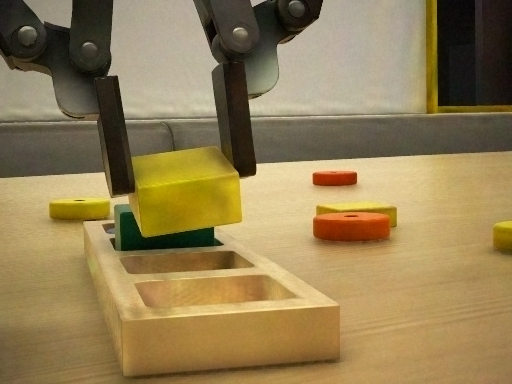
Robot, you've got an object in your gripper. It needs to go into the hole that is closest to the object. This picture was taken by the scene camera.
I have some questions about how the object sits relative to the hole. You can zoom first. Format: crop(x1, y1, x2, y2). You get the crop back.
crop(90, 120, 310, 340)
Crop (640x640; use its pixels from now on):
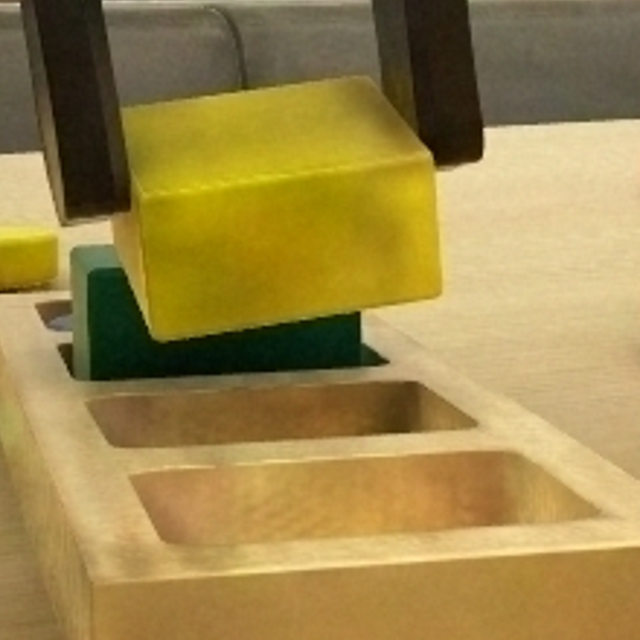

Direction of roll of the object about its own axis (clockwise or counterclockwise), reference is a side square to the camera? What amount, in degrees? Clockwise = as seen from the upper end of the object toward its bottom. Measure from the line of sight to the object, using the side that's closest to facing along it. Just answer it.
9° counterclockwise

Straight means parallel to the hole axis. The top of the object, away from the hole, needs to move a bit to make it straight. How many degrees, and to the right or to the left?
4° to the right

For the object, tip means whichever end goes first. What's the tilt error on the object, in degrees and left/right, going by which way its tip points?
4° right

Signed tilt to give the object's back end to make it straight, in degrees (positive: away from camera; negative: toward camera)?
+14°

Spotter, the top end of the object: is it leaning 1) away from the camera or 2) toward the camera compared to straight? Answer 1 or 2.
2

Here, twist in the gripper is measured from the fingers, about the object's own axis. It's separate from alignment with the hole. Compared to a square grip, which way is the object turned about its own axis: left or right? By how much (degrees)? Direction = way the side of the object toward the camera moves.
1° right
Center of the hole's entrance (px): (274, 411)
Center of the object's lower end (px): (273, 273)
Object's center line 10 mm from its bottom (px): (265, 188)
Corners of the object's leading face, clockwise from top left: (113, 248), (380, 208), (446, 300), (153, 346)
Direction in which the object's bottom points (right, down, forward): [0.07, 0.94, 0.33]
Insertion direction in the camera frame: [0.02, 1.00, 0.08]

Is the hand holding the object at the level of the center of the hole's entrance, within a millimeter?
No
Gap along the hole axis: 15.4 mm
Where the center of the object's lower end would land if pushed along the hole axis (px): (277, 410)
